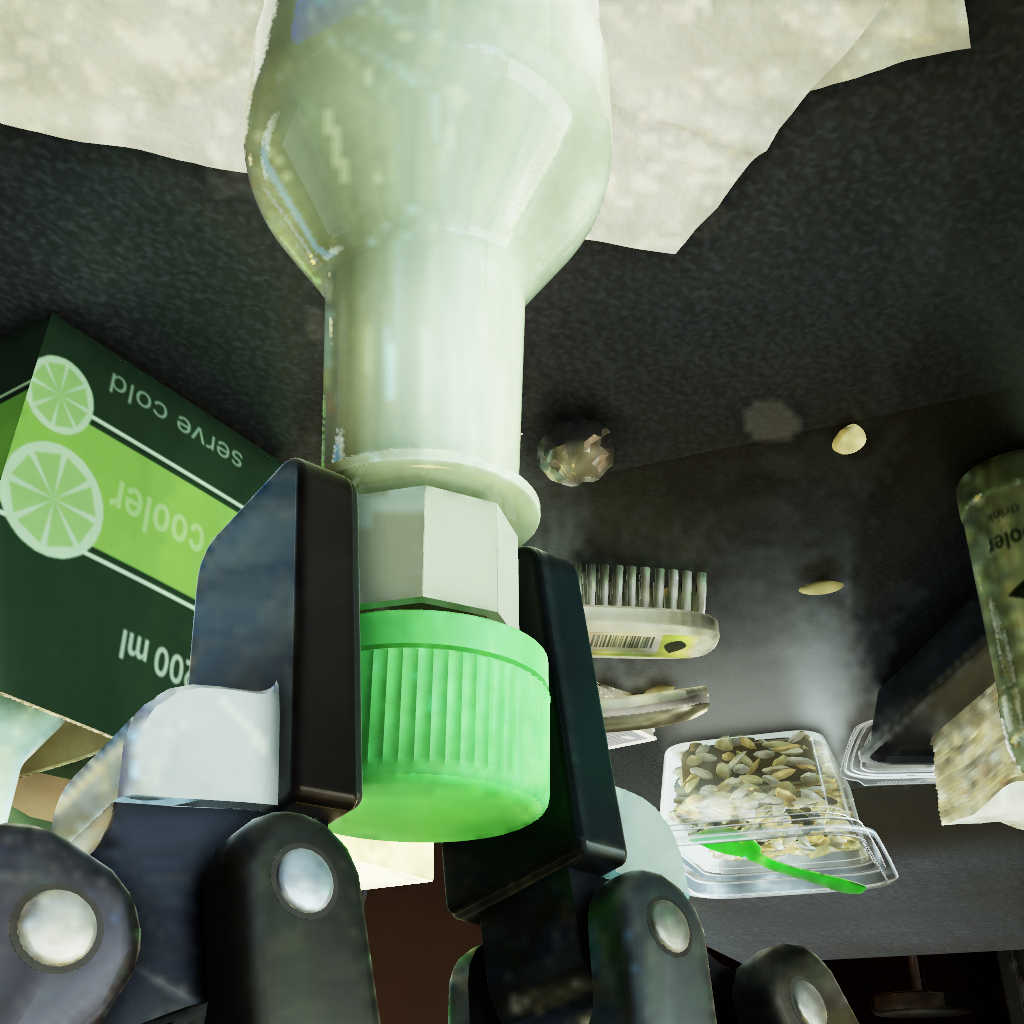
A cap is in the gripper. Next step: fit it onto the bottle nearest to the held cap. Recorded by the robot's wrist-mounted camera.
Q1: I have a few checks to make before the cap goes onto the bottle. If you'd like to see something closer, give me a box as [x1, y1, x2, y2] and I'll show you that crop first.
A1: [180, 440, 600, 860]
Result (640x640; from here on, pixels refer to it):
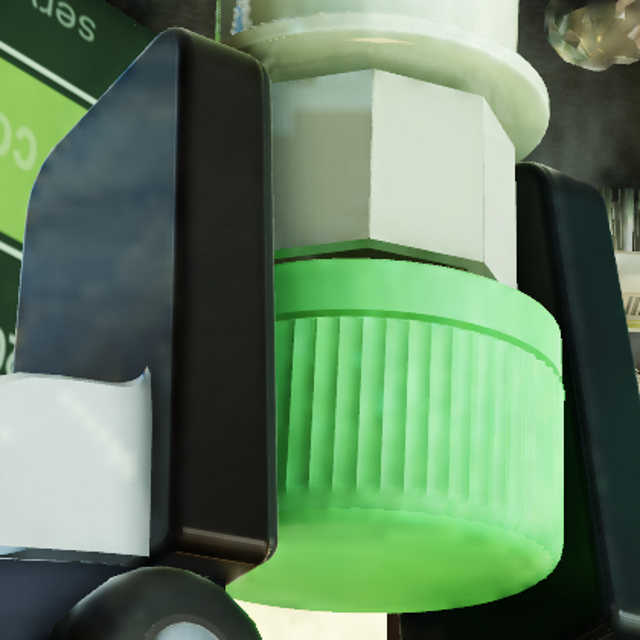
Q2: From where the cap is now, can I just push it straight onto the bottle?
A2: Yes. It's lined up and straight, so guide it straight on.
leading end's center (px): [366, 335]
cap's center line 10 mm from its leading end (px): [360, 481]
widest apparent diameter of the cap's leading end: 391 px
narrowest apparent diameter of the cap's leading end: 143 px
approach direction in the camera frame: [0.00, -0.88, 0.47]
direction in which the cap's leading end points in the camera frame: [0.00, -0.88, 0.48]
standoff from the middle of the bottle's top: 2 mm
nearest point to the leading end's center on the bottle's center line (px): [360, 333]
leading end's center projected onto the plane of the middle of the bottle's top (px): [367, 305]
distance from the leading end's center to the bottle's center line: 1 mm
